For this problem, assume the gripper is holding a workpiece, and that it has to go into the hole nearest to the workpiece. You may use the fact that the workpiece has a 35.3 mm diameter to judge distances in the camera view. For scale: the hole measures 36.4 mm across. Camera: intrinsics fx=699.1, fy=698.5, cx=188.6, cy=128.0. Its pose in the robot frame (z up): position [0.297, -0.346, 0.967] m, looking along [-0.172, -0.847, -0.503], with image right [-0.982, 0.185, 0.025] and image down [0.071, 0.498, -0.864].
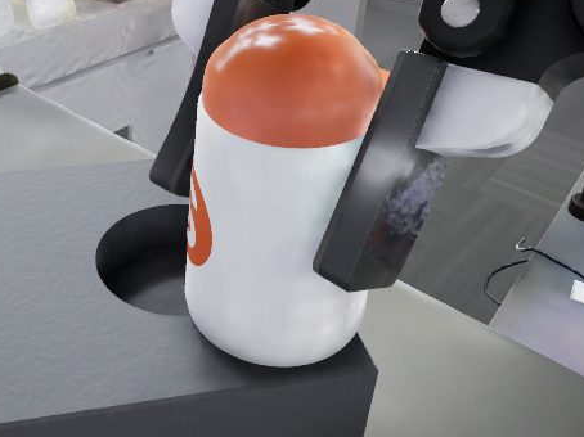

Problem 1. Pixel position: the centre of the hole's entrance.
[180, 254]

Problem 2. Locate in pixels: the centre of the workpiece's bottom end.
[273, 297]

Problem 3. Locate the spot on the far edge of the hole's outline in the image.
[187, 204]

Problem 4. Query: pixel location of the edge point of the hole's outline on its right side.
[264, 261]

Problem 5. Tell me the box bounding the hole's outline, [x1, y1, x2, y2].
[95, 204, 264, 315]

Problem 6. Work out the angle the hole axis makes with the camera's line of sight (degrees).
50 degrees

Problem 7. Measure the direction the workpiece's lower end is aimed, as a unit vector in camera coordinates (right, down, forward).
[0.00, 0.85, 0.53]

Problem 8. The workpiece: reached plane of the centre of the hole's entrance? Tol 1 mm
Yes

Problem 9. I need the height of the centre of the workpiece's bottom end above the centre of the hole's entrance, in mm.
1.0 mm

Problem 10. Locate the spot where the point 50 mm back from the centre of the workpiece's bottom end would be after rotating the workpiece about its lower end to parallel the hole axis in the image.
[300, 70]

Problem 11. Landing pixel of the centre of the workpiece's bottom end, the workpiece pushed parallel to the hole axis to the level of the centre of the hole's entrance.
[273, 301]

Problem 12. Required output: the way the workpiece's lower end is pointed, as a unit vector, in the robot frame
[-0.03, -0.03, -1.00]

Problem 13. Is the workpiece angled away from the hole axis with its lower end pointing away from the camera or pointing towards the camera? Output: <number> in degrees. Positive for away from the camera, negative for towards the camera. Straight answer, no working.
2

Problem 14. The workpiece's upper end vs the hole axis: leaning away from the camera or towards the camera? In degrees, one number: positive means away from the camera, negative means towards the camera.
-2

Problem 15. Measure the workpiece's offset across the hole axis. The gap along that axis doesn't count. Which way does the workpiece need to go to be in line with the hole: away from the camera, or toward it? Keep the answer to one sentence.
It needs to go away from the camera.

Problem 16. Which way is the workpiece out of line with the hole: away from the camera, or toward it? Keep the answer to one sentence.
It is out of line toward the camera.

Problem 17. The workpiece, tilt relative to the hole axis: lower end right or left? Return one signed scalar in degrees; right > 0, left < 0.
1

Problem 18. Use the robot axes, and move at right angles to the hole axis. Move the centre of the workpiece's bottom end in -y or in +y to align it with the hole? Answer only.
-y
